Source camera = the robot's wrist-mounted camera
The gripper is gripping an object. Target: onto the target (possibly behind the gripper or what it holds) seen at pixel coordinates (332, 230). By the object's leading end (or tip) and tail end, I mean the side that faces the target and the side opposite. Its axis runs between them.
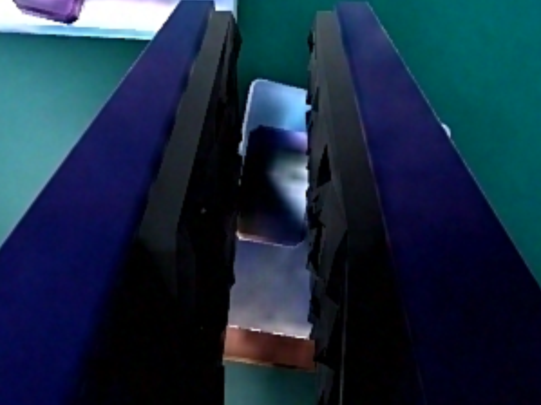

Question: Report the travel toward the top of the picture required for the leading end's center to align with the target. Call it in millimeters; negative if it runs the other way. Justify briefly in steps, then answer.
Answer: Leading end at (276, 188), target at (332, 230)
Gap along the axis ≈ 13.2 mm
Pushed straight on, it lands at (273, 199)
Its miss has a component of 31.1 px toward the top of the picture
Scale that way ≈ 7.29 px/mm
Offset = 31.1 / 7.29 = 4.3 mm
Answer: -4.3
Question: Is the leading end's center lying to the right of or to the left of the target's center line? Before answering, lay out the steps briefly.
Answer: Leading end at (276, 188), target at (332, 230)
Gap along the axis ≈ 13.2 mm
Pushed straight on, it lands at (273, 199)
Its miss has a component of 59.5 px to the left
Scale that way ≈ 7.3 px/mm
Offset = 59.5 / 7.3 = 8.2 mm
Answer: left
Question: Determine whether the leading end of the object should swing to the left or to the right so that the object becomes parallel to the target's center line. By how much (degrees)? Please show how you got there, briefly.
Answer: Leading end at (276, 188)
10 mm back along its center line: (276, 174)
If it were straight, that would be at (280, 177)
The difference has a component of 4.0 px to the left
At about 9.23 px/mm, that's 4.0 / 9.23 = 0.4 mm
Its tail end leans asin(0.4 / 10) = 2° that way, so its leading end points to the right
Answer: left, 2°
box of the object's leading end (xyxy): [231, 127, 321, 249]
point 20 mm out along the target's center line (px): (351, 219)
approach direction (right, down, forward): [-0.07, 0.11, 0.99]
